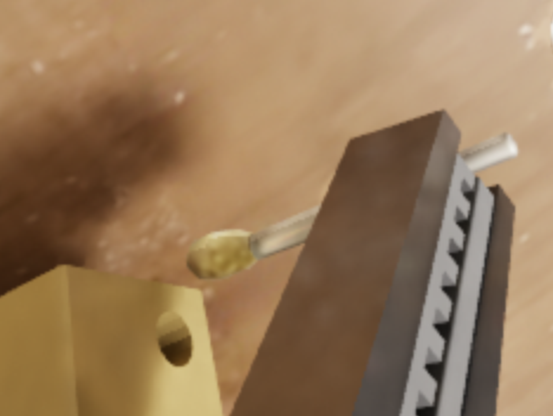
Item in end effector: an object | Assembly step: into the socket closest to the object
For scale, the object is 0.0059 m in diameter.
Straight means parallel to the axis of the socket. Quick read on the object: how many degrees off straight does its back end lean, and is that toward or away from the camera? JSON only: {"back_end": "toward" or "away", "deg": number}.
{"back_end": "toward", "deg": 4}
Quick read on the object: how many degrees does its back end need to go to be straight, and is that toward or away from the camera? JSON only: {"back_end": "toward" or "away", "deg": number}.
{"back_end": "away", "deg": 4}
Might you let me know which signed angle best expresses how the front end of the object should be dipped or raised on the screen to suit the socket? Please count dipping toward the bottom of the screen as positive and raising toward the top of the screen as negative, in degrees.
+3°
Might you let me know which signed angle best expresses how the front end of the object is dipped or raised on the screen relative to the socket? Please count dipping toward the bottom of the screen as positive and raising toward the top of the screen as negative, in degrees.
-3°
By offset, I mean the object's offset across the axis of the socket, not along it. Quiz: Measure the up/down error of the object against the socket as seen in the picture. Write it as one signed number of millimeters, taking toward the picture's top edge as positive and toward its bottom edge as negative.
+7.3 mm
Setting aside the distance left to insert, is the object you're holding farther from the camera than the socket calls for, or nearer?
Farther
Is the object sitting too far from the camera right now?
Yes
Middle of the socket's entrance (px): (174, 338)
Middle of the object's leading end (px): (192, 264)
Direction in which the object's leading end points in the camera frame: [-0.77, 0.44, 0.46]
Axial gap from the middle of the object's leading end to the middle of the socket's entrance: 0.0016 m
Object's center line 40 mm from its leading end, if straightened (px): (463, 135)
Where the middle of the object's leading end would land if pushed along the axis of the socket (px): (183, 269)
